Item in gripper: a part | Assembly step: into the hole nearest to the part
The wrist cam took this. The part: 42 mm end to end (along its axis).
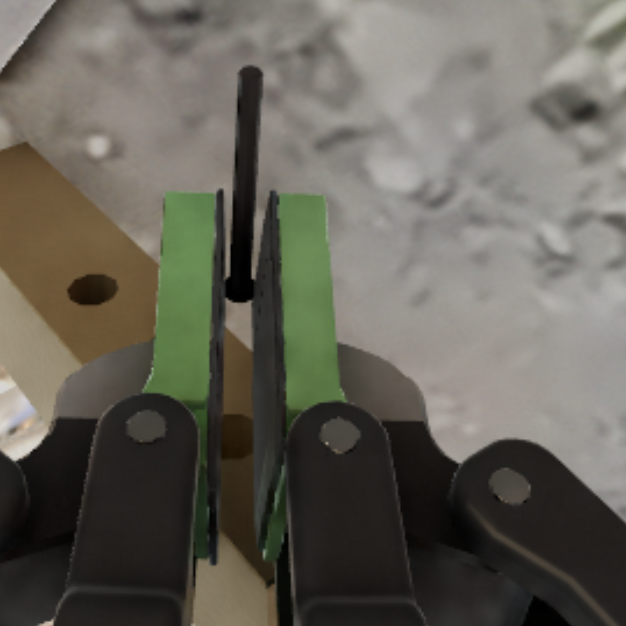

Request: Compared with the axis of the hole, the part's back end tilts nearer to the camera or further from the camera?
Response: Nearer

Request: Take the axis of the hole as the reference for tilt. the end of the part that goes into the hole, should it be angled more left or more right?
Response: right

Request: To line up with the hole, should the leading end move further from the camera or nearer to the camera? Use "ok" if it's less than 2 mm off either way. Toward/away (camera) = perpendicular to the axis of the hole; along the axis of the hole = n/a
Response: ok

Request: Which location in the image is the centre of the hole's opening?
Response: (231, 436)

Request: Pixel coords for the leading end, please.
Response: (239, 291)

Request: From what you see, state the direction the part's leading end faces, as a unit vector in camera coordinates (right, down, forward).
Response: [-0.06, 0.81, 0.58]

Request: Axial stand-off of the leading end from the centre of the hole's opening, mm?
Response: 31.0 mm

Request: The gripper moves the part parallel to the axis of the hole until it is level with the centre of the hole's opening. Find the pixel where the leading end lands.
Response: (245, 435)
